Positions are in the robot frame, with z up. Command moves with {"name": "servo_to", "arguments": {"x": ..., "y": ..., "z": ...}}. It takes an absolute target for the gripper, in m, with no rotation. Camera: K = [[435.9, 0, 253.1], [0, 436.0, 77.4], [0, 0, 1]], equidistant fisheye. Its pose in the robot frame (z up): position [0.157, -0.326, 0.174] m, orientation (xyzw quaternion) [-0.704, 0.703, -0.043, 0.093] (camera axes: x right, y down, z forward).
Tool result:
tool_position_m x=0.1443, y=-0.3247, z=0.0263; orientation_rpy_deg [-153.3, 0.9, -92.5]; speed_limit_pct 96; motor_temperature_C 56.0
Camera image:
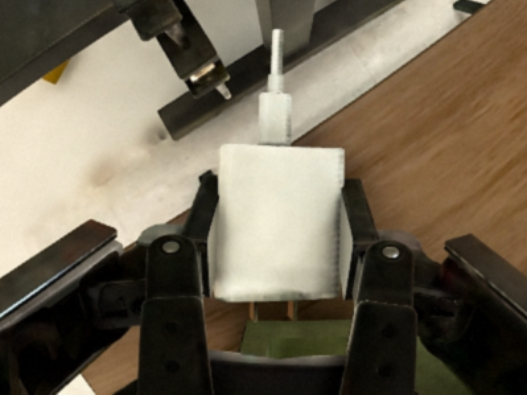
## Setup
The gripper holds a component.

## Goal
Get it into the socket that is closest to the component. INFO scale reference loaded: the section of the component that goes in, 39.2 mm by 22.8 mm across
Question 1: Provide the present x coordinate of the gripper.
0.1443
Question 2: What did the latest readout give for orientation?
[-153.3, 0.9, -92.5]
